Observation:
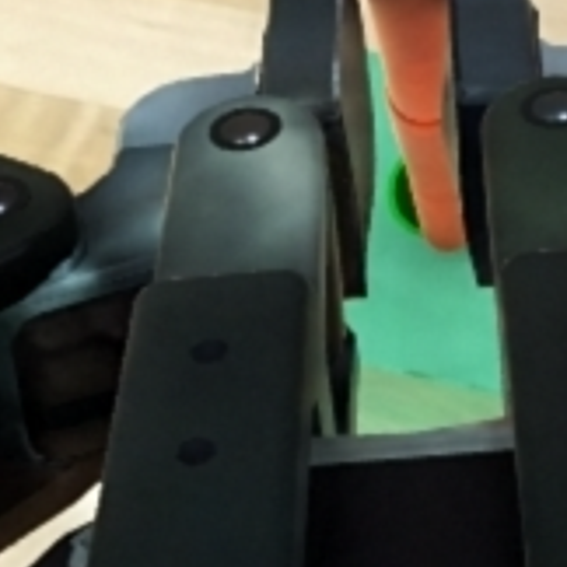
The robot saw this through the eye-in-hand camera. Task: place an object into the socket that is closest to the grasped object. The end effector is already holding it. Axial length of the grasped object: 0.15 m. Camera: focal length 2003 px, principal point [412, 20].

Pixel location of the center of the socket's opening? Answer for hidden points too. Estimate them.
[439, 188]

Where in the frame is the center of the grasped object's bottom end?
[448, 221]

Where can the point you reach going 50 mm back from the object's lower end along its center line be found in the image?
[436, 150]

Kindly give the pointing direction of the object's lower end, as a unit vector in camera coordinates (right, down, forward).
[0.05, 0.29, 0.96]

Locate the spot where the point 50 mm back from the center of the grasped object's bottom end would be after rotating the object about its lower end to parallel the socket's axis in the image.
[412, 63]

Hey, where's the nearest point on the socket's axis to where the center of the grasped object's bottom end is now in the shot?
[437, 181]

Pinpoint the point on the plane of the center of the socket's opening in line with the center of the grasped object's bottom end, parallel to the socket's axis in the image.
[450, 227]

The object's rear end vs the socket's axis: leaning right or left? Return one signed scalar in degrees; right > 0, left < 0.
1

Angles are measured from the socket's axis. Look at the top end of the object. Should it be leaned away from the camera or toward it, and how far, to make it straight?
Away from the camera, 15 degrees

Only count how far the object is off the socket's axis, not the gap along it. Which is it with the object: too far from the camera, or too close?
Too close to the camera, 7.4 mm.

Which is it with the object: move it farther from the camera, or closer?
Move it farther from the camera, 7.4 mm.
